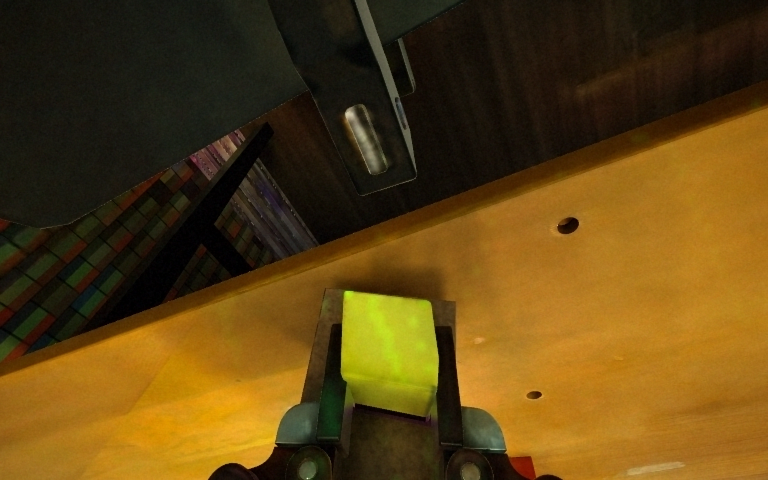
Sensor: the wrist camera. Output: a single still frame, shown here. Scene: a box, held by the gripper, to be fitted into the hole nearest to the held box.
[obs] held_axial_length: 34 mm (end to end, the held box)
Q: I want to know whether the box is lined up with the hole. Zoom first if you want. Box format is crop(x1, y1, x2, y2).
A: crop(330, 310, 500, 480)
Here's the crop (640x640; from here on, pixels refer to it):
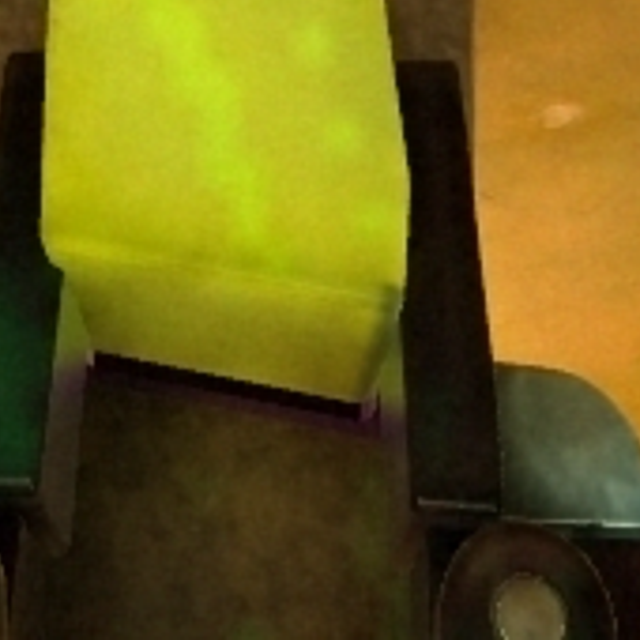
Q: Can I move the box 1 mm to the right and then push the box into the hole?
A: Not yet. Tilt the box's back end 4° toward the bottom of the picture, pivoting on its leading end. Then make that move, and push it straight in.
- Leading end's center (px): [218, 230]
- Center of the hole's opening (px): [224, 243]
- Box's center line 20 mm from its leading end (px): [216, 161]
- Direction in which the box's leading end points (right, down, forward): [0.02, 0.59, 0.81]
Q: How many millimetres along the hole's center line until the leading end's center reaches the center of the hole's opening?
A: Can't tell exactly from nearly end-on: about 4 to 21 mm. A side view would help.
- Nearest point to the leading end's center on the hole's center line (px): [224, 227]
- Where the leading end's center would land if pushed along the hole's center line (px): [218, 246]
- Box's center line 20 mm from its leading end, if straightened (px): [219, 176]
